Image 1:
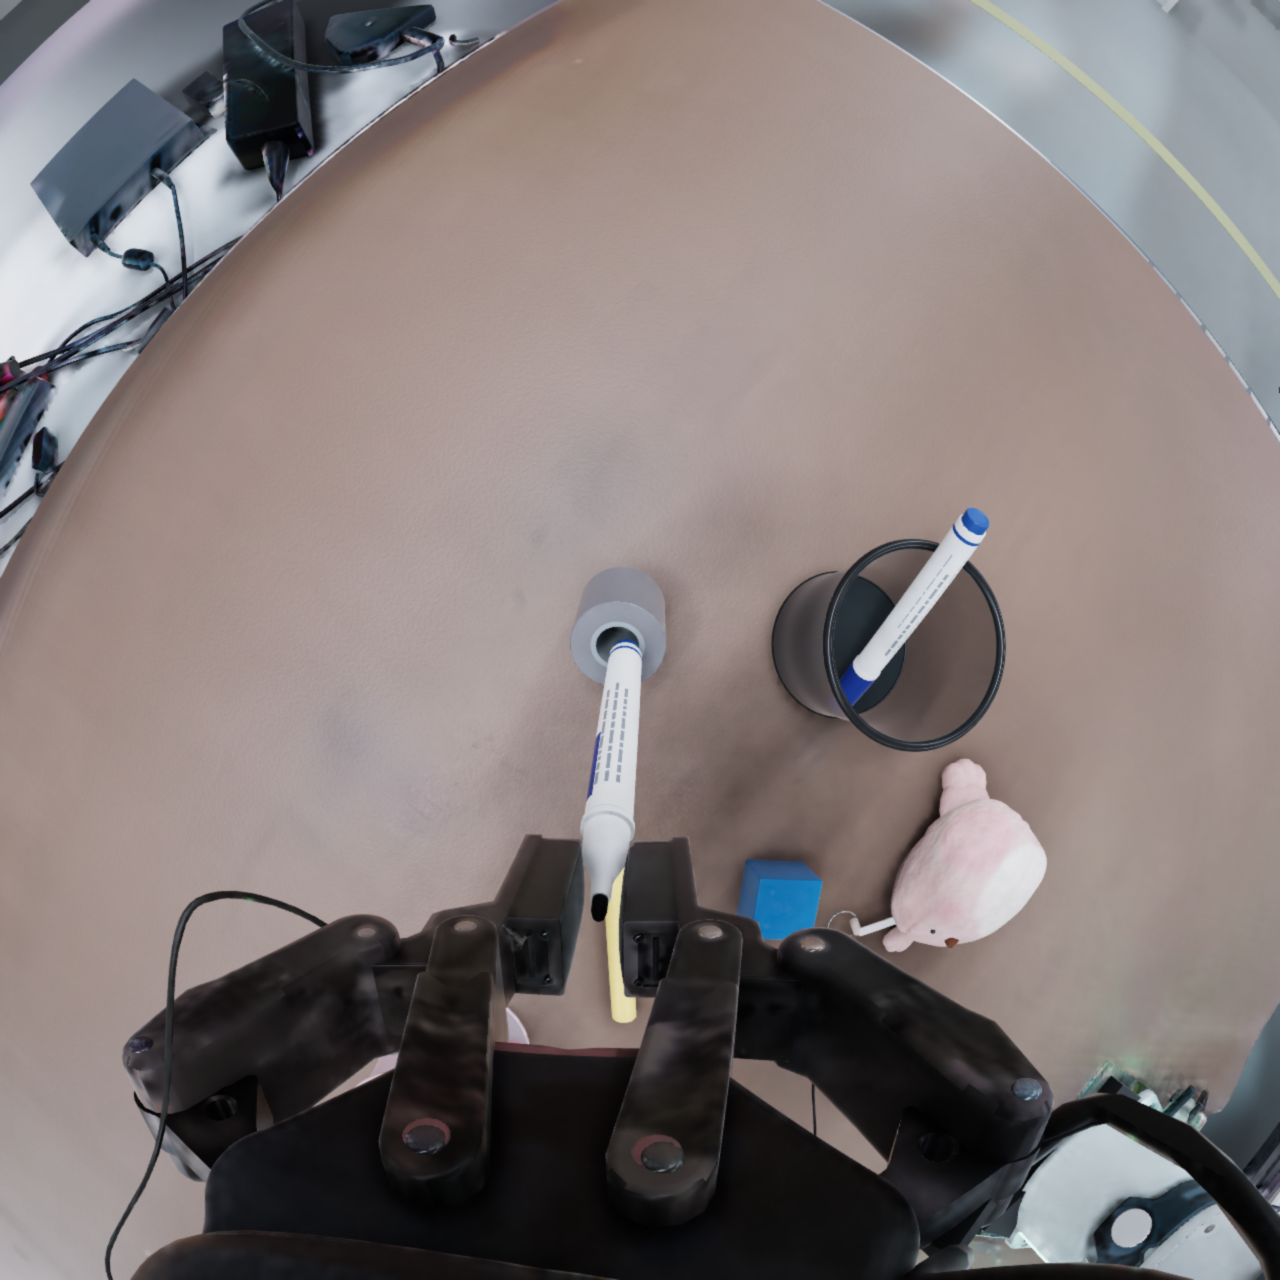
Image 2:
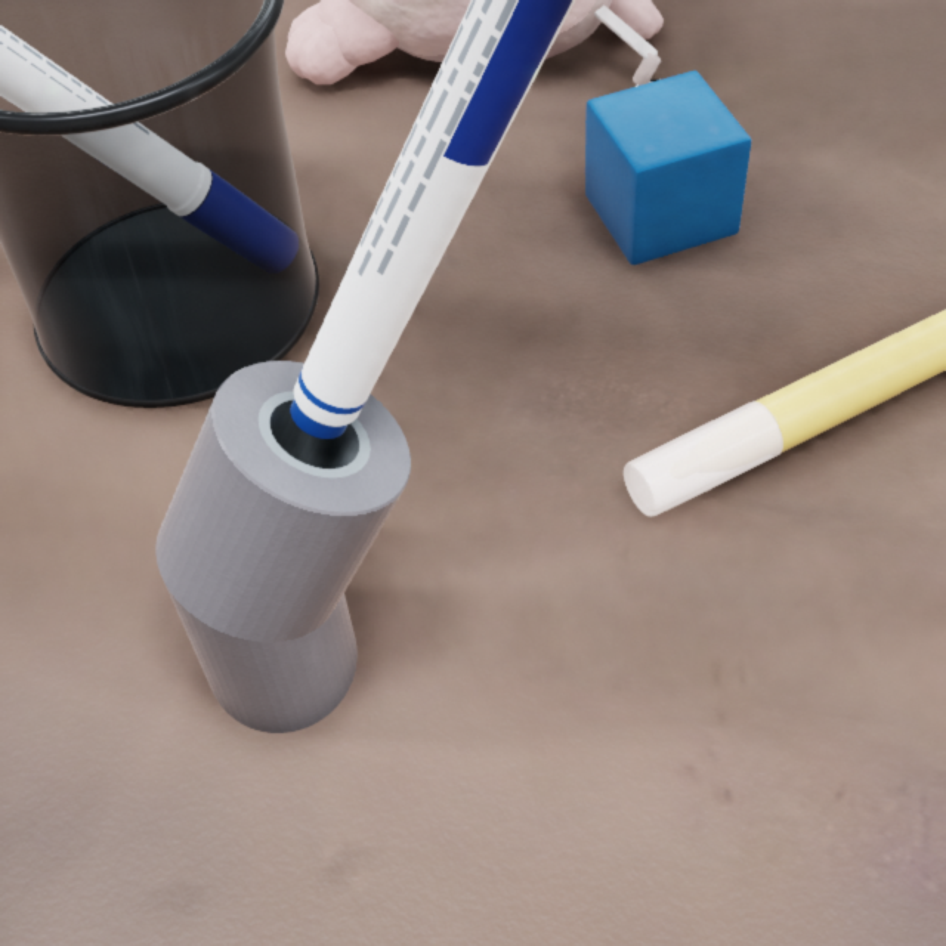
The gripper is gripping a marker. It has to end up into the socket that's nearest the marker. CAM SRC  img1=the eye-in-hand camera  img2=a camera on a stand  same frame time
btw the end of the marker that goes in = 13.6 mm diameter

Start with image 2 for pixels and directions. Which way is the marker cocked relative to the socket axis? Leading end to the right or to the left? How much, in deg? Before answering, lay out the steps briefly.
Leading end at (317, 418)
50 mm back along its center line: (416, 217)
If it were straight, that would be at (417, 216)
The difference has a component of 0.4 px to the left
At about 5.94 px/mm, that's 0.4 / 5.94 = 0.1 mm
Its tail end leans asin(0.1 / 50) = 0° that way
=> 0°

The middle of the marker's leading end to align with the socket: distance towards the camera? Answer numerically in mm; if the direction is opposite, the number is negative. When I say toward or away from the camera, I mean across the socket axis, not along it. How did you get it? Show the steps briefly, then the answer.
Image 2: leading end at (317, 418), socket at (315, 433)
Image 1: leading end at (626, 650), socket at (617, 646)
Let g be the gap along the axis, d the offset away from image 2's camera, and s the offset to the right in image 2
s ≈ -0.8 mm
In image 2 it looks 2.8 mm out along the axis: 0.76 g + 0.65 d = 2.8
In image 1 it looks 3.8 mm across the axis (right is positive): 0.82 d - 0.57 s = 3.8
Solving: g = 0.2 mm, d = 4.1 mm
=> 4.1

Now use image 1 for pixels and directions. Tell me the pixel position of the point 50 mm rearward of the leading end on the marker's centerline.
(619, 716)

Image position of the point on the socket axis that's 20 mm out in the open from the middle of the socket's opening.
(614, 669)

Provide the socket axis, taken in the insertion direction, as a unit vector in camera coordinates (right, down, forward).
[0.02, -0.45, 0.89]

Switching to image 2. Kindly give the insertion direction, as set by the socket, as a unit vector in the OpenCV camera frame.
[-0.41, 0.66, 0.63]

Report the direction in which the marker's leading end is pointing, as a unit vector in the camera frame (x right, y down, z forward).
[-0.41, 0.65, 0.64]

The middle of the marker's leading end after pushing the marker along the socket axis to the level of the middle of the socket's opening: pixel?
(317, 419)

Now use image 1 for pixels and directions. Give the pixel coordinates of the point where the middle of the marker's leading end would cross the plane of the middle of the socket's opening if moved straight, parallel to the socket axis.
(626, 650)
